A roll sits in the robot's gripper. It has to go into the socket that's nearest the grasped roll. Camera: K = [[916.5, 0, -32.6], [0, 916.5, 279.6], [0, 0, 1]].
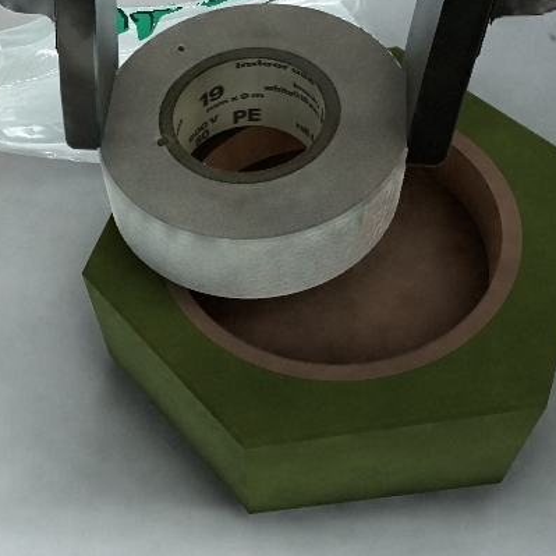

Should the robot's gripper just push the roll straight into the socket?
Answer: Not yet. Move the roll 14.5 mm right and 10.7 mm closer to the camera. Then guide it straight in.

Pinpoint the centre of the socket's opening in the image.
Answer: [328, 226]

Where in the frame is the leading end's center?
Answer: [248, 178]

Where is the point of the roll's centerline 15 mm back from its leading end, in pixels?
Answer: [247, 130]

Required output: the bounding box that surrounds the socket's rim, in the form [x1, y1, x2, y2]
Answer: [172, 107, 501, 364]

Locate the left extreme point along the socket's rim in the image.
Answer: [172, 227]

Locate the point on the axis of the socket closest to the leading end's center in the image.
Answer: [328, 222]

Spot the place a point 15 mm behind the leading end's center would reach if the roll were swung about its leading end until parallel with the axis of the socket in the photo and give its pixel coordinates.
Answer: [246, 129]

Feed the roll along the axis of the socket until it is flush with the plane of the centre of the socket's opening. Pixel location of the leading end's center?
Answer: [248, 181]
